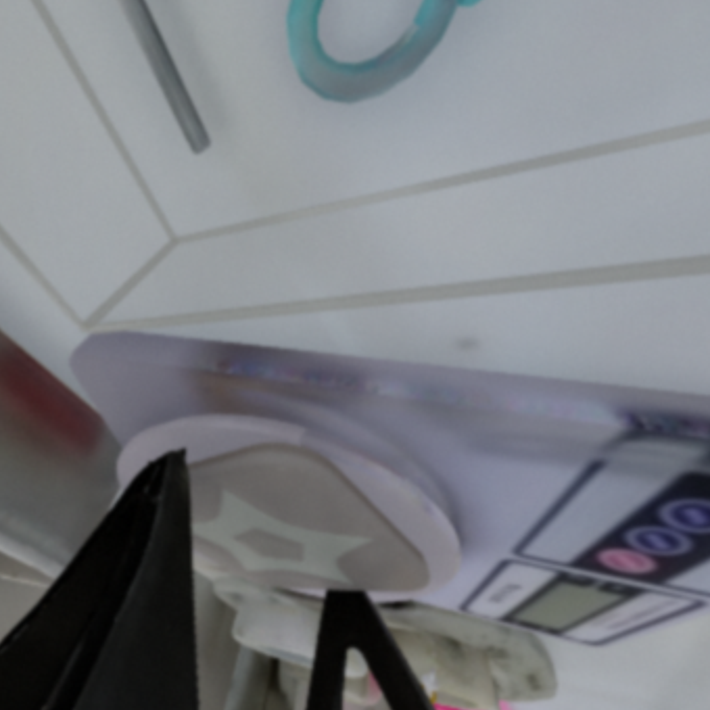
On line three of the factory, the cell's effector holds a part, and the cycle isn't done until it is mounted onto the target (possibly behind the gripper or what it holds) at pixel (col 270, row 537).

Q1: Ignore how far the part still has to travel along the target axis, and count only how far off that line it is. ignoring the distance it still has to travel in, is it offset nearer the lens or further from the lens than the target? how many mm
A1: nearer the lens, 23 mm
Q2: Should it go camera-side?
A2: No.
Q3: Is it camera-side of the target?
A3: Yes.
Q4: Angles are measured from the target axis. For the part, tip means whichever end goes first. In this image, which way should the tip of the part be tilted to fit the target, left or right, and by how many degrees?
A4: Right, 3 degrees
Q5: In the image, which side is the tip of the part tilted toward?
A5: Left
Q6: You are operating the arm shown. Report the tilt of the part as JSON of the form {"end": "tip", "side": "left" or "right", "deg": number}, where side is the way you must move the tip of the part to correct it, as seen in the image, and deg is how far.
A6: {"end": "tip", "side": "right", "deg": 3}
